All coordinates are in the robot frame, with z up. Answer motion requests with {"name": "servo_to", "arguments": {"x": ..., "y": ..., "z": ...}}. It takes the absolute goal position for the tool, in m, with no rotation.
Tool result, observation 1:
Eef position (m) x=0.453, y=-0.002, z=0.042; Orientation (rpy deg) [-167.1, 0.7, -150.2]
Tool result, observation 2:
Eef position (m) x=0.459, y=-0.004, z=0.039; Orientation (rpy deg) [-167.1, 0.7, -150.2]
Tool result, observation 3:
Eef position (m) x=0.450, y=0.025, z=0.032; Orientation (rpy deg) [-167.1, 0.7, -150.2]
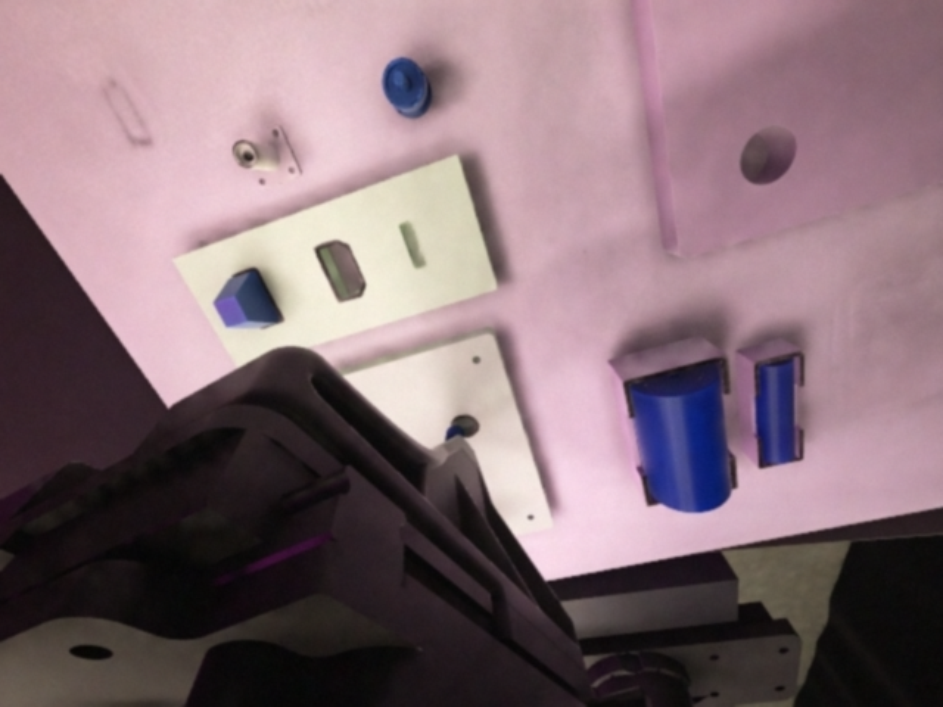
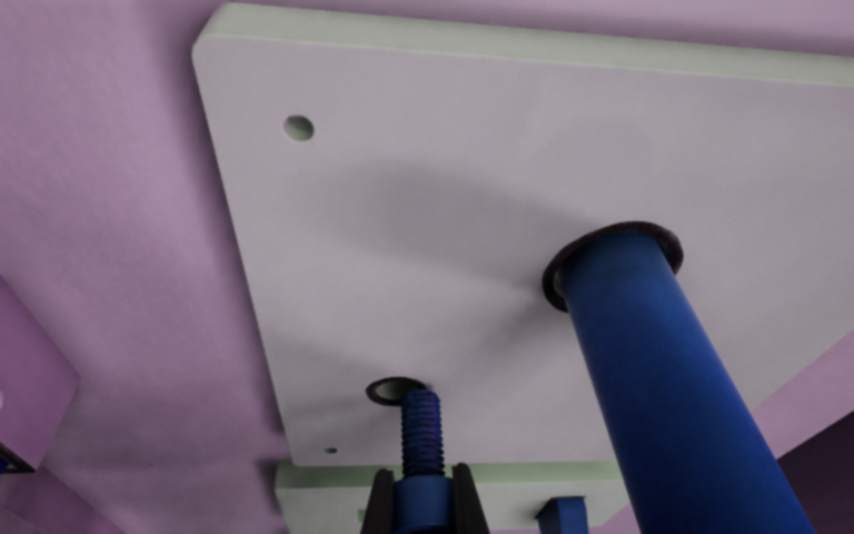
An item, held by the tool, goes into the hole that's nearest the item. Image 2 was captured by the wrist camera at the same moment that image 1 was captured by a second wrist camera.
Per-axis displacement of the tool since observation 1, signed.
x=-0.003, y=0.027, z=-0.010

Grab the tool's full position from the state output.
x=0.450, y=0.025, z=0.032

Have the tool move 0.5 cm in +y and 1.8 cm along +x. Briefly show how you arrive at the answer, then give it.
Now at x=0.450, y=0.025, z=0.032
Move by x=0.018, y=0.005, z=0.000
x: 0.450 + 0.018 = 0.468
y: 0.025 + 0.005 = 0.030
z: 0.032 + 0.000 = 0.032
Answer: {"name": "servo_to", "arguments": {"x": 0.468, "y": 0.030, "z": 0.032}}

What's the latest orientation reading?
[-167.1, 0.7, -150.2]
